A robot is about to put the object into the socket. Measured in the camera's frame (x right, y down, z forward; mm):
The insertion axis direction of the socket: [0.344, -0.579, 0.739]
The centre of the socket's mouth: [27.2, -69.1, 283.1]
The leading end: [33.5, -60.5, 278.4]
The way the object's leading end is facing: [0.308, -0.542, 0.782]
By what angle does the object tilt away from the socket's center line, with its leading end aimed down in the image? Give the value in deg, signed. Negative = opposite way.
3
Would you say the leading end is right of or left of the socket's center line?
right
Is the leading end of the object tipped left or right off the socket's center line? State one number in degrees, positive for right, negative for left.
-2
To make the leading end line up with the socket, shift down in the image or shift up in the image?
up
